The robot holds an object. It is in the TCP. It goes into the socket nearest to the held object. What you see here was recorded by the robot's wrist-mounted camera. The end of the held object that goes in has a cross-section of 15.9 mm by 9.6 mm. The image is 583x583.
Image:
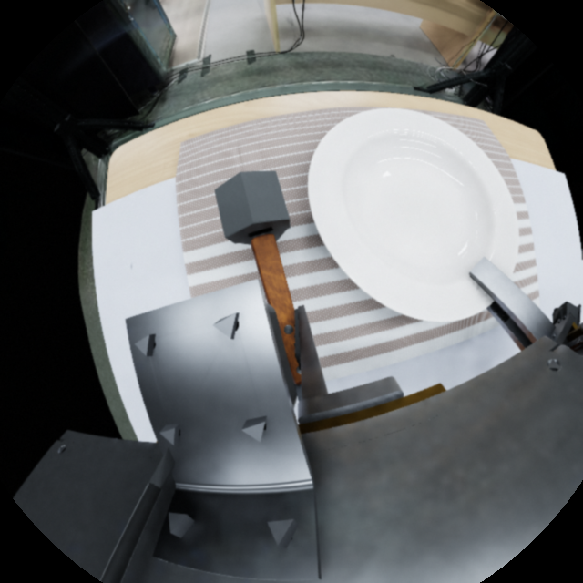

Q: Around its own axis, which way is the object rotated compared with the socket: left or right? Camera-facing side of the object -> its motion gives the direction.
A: Right

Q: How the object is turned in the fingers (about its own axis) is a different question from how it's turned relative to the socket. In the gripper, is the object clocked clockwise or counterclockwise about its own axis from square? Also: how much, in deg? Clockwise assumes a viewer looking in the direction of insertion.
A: 11 degrees clockwise

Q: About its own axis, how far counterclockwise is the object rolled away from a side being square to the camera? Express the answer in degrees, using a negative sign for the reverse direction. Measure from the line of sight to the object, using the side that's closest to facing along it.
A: -3
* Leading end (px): (261,237)
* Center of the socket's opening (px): (259,232)
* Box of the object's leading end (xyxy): [250, 232, 272, 241]
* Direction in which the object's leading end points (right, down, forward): [-0.28, -0.96, -0.01]
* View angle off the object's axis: 76 degrees
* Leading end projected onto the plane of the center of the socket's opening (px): (260,233)
